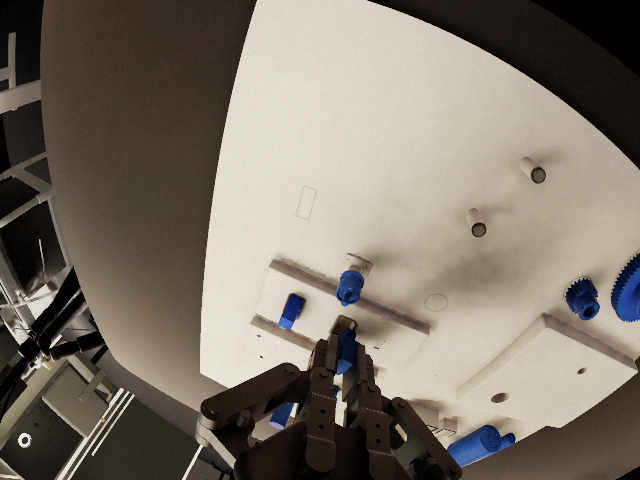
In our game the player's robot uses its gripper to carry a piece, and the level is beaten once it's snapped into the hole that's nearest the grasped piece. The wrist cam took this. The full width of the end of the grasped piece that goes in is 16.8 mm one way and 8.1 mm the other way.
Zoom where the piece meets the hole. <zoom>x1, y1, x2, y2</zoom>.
<zoom>300, 280, 400, 380</zoom>
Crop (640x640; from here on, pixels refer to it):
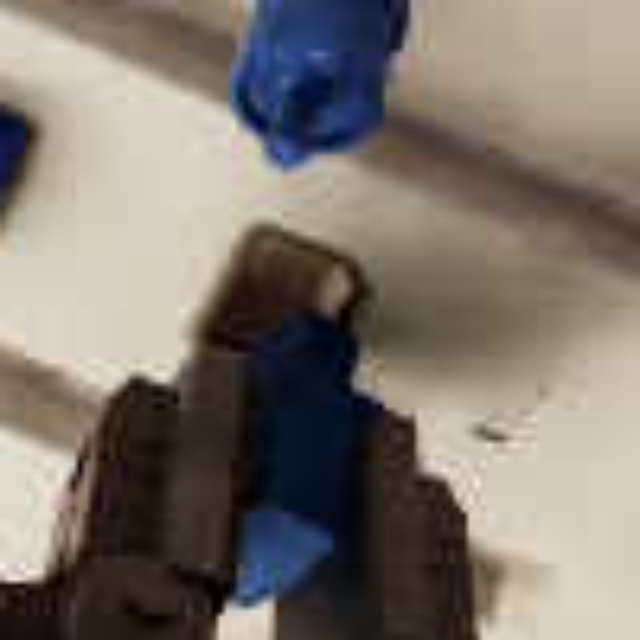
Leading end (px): (295, 352)
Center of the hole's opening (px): (280, 308)
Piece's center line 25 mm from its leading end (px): (254, 552)
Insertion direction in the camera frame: [0.26, -0.51, 0.82]
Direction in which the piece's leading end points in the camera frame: [0.21, -0.61, 0.76]
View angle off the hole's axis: 49 deg
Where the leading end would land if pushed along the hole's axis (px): (301, 331)
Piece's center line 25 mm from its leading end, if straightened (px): (243, 535)

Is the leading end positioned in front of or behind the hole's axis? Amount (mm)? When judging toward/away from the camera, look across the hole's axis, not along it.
Behind, 2.8 mm

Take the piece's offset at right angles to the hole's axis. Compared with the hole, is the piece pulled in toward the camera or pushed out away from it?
Pushed out

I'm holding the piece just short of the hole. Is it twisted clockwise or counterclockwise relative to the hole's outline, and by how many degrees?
Clockwise, 14 degrees.

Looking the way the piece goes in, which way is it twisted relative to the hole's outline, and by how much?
Clockwise, 14°

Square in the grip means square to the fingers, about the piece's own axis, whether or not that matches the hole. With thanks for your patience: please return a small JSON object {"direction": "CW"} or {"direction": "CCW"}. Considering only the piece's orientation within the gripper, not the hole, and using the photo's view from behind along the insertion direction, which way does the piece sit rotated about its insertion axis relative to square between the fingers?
{"direction": "CW"}

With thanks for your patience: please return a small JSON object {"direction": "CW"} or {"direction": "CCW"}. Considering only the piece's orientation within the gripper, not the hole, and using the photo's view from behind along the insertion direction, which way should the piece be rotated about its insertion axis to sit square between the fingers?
{"direction": "CCW"}

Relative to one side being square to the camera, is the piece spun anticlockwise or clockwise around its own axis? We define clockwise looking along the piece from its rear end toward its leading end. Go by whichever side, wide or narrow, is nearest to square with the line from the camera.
Clockwise

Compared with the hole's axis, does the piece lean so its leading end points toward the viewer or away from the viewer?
Toward

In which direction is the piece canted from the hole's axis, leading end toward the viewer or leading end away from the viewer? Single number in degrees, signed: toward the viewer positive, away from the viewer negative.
6
